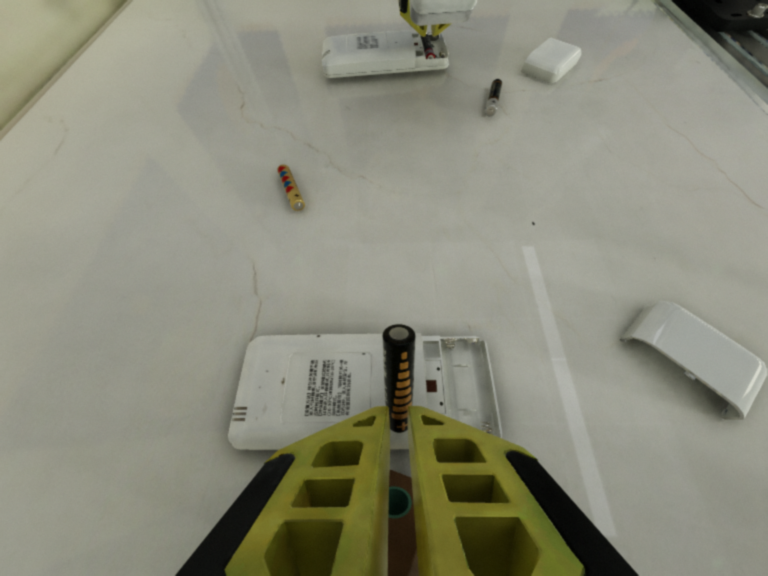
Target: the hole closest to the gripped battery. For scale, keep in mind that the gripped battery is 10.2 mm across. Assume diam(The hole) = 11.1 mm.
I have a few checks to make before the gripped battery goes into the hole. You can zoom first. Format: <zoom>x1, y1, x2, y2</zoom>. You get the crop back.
<zoom>260, 290, 490, 520</zoom>
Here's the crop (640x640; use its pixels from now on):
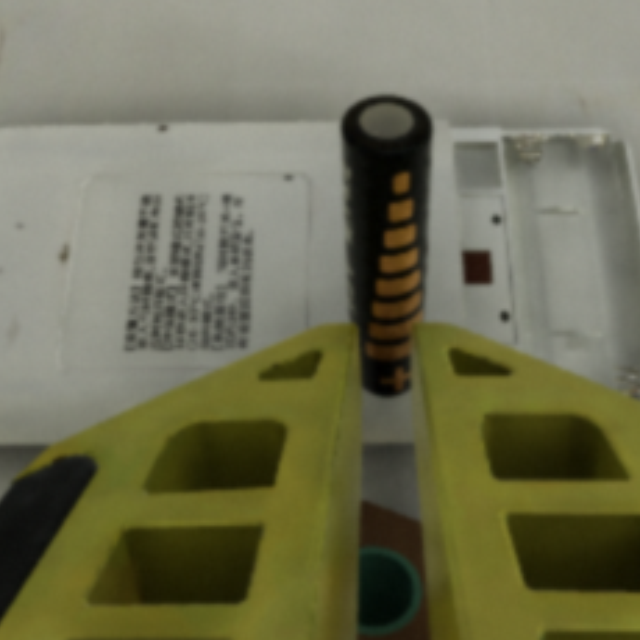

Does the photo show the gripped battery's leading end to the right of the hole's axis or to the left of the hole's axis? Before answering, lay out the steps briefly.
Leading end at (386, 368), hole at (373, 588)
Gap along the axis ≈ 29.2 mm
Pushed straight in, it lands at (389, 558)
Its miss has a component of 17.0 px to the right
Scale that way ≈ 7.08 px/mm
Offset = 17.0 / 7.08 = 2.4 mm
So: right

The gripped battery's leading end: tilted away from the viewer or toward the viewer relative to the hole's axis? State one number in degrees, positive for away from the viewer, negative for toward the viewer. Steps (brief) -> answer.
If it were straight, the gripped battery would be seen about 56° from end-on
It's seen about 33° from end-on
Its back end leans 56 - 33 = 23° toward the viewer, so its leading end points away from the viewer
So: 23

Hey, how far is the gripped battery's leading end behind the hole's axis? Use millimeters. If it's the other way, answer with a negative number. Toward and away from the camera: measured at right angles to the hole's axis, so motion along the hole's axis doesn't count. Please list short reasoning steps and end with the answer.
Leading end at (386, 368), hole at (373, 588)
Gap along the axis ≈ 29.2 mm
Pushed straight in, it lands at (389, 558)
Its miss has a component of 30.3 px away from the viewer
Scale that way ≈ 6.35 px/mm
Offset = 30.3 / 6.35 = 4.8 mm
So: 4.8

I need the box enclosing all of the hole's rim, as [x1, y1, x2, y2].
[333, 553, 413, 626]

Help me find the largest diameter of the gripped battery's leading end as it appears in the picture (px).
71

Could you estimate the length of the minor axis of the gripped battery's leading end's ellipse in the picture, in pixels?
66

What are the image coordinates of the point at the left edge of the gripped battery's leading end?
(350, 368)

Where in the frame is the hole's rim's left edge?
(333, 587)

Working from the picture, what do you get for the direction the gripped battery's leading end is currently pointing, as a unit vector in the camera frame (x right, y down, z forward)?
[0.03, 0.87, 0.50]

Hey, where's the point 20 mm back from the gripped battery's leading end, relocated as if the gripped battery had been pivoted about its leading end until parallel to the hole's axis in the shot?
(384, 232)
